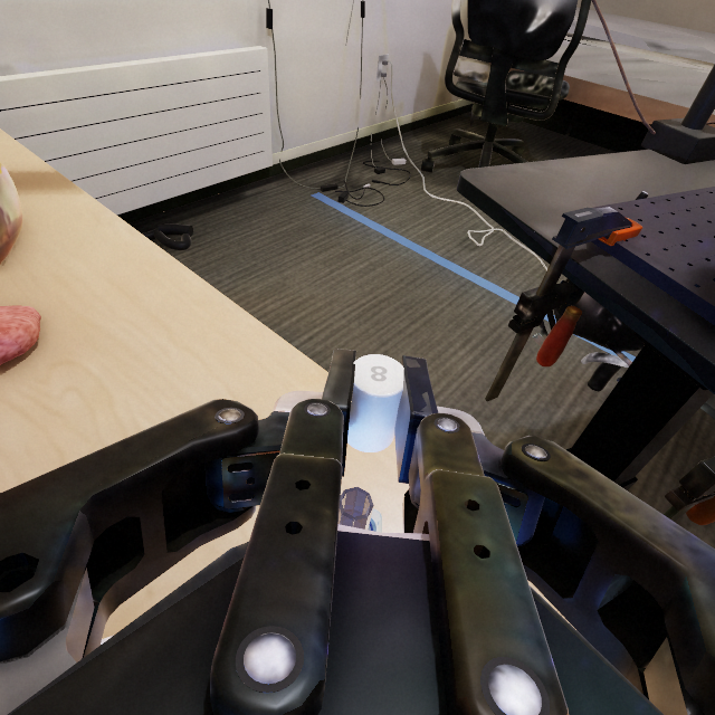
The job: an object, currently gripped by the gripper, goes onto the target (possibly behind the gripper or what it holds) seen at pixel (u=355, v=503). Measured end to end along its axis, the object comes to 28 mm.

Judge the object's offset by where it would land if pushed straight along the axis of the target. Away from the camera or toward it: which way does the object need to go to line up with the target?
toward

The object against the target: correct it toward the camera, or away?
toward the camera

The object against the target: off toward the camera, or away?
away
